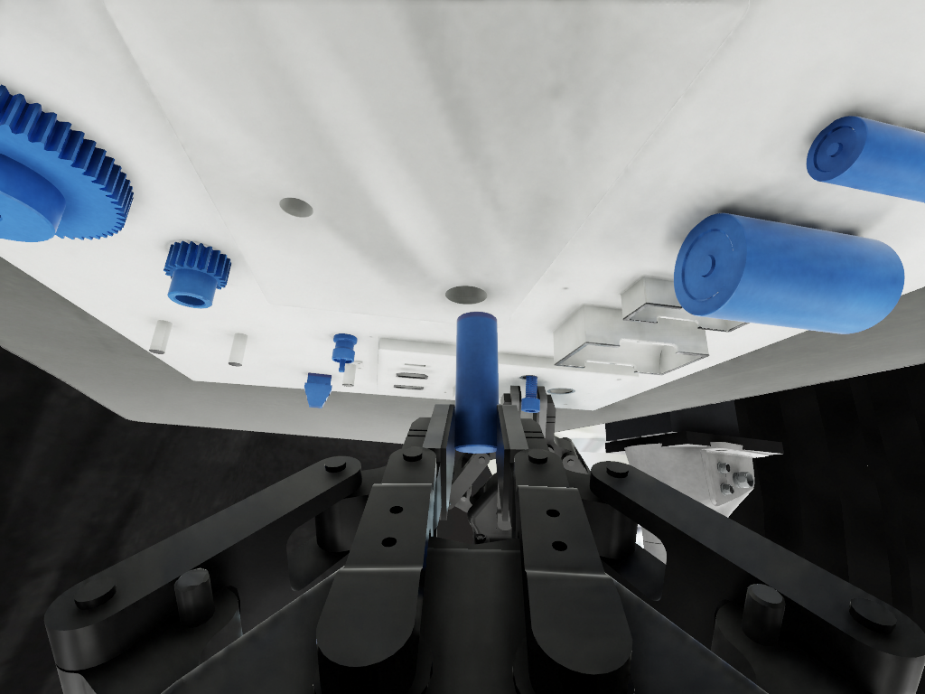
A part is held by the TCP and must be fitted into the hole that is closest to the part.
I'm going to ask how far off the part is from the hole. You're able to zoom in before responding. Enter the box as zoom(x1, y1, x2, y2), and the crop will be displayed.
zoom(320, 220, 560, 460)
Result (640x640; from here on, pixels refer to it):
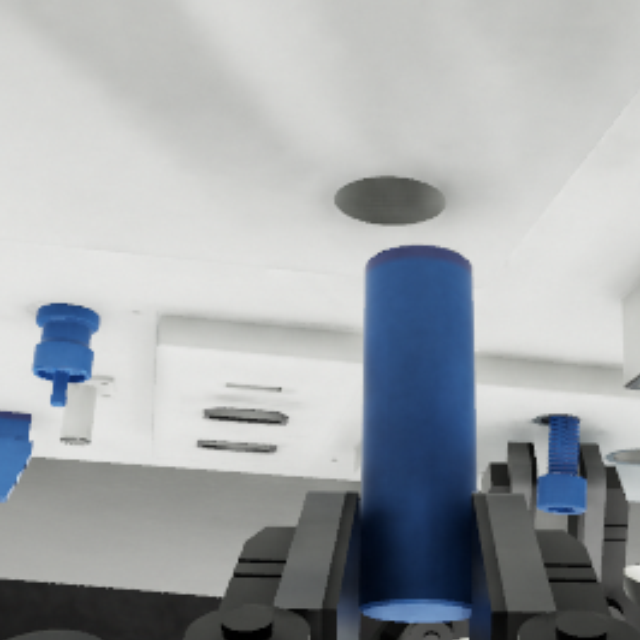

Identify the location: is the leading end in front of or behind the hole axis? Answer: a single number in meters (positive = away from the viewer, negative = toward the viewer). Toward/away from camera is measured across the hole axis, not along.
-0.0008

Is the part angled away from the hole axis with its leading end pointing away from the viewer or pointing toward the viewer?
Away

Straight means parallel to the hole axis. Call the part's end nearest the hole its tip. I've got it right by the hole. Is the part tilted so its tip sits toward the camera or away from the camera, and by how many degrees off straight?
Tip away from the camera, 2.8°

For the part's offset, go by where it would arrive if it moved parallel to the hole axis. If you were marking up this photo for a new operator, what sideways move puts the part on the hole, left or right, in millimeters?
Left, 4.5 mm

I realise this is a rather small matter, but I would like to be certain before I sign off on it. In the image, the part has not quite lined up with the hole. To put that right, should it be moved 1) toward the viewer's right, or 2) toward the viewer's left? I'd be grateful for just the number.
2

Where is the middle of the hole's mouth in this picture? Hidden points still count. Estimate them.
(390, 202)

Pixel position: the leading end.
(418, 267)

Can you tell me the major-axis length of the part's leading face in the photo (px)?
108

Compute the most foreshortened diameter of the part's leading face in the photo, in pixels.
47

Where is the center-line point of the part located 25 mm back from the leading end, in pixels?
(418, 429)

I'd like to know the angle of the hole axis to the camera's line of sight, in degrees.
64.4

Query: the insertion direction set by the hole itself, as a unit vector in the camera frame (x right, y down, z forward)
[0.03, -0.95, 0.32]

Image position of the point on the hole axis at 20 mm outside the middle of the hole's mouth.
(386, 327)

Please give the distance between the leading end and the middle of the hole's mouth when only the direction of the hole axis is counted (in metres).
0.0107

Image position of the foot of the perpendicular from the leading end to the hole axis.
(388, 268)

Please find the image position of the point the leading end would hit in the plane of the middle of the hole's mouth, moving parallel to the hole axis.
(420, 201)
